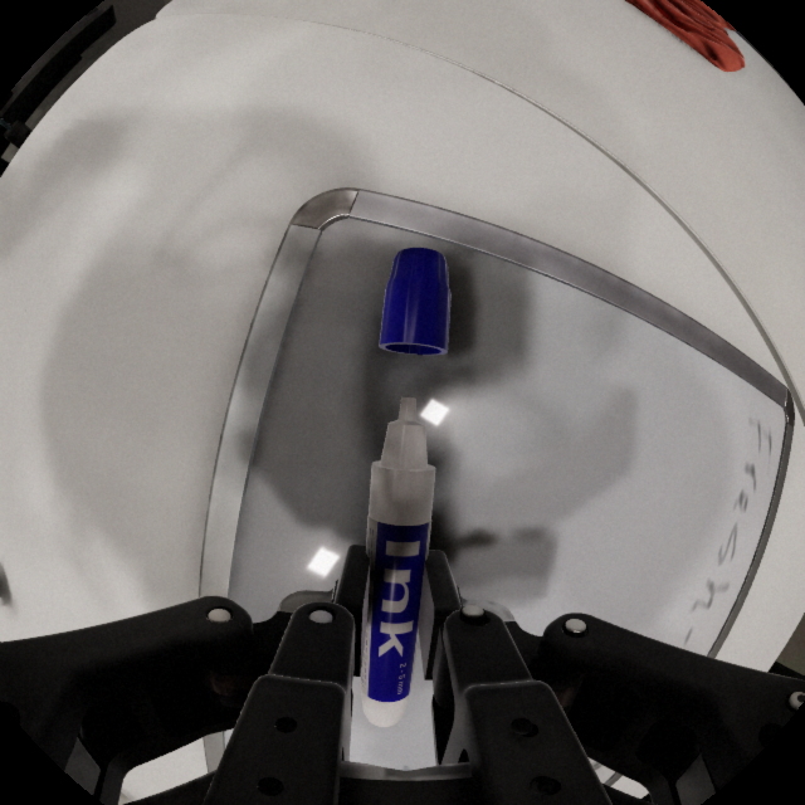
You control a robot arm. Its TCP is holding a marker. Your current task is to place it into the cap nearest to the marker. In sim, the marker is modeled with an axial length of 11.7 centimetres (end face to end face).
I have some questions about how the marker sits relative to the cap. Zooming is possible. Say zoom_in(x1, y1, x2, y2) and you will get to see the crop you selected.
zoom_in(300, 300, 540, 540)
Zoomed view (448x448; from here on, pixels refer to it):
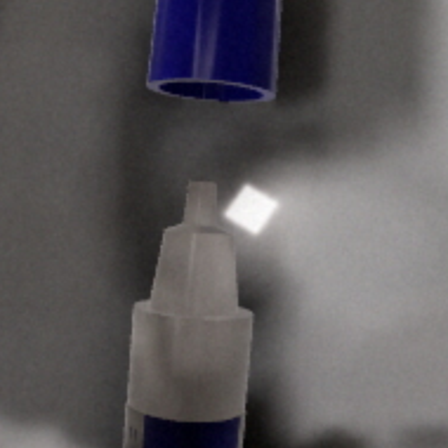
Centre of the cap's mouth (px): [211, 91]
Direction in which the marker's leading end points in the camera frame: [0.08, -1.00, 0.03]
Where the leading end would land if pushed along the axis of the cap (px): [210, 94]
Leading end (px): [203, 182]

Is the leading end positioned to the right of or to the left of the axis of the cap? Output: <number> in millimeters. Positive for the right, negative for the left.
0
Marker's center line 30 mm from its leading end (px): [187, 385]
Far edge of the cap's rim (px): [210, 99]

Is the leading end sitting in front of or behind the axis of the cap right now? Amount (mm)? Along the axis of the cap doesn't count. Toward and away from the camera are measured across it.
Behind, 2 mm
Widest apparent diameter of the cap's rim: 105 px
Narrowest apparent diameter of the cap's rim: 17 px

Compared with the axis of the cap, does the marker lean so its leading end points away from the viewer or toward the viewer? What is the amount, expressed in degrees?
Away, 1°
